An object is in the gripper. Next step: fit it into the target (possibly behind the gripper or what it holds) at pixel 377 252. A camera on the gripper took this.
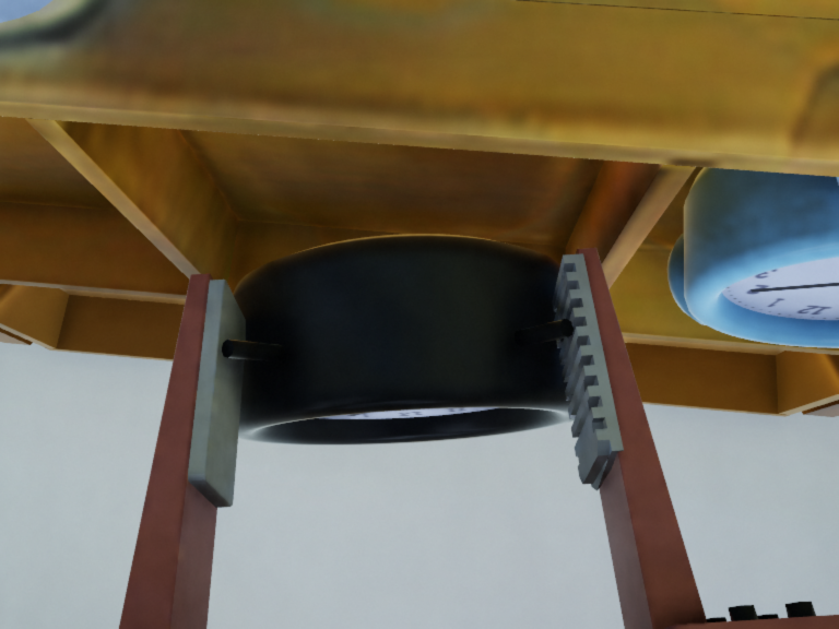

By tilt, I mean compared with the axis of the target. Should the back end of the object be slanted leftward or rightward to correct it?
It should be slanted leftward.
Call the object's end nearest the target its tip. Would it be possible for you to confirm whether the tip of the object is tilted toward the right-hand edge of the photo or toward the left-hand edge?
It is tilted toward the left-hand edge.
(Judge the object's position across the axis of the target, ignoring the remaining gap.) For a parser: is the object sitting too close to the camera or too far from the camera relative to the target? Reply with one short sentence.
It is too close to the camera.
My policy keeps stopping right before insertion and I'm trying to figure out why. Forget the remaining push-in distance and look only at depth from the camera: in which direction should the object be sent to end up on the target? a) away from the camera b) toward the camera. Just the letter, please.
a
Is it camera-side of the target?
Yes.
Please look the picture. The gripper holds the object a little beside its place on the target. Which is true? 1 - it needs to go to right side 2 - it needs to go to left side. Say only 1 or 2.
2
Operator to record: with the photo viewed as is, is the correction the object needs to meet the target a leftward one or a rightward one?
Leftward
